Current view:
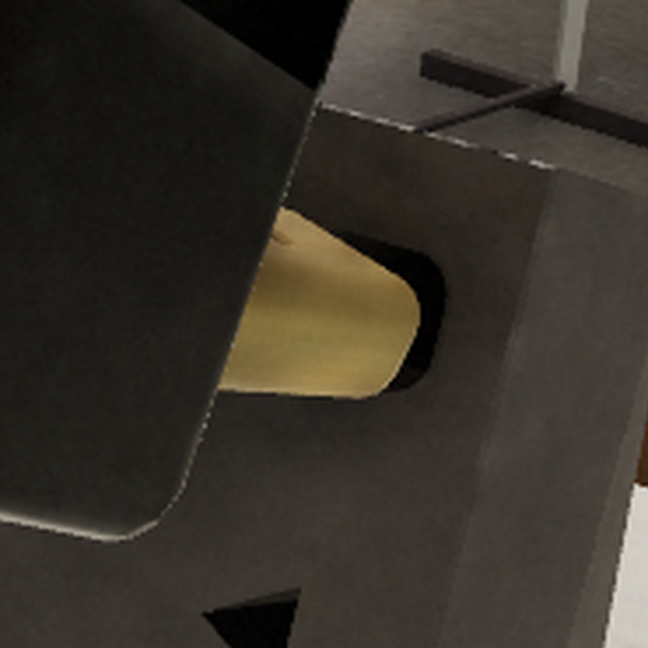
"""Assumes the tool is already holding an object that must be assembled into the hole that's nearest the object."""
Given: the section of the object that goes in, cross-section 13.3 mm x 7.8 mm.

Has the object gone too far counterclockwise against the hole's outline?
No
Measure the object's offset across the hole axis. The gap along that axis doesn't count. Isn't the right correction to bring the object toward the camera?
No
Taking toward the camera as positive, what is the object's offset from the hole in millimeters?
2.5 mm
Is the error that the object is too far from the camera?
No
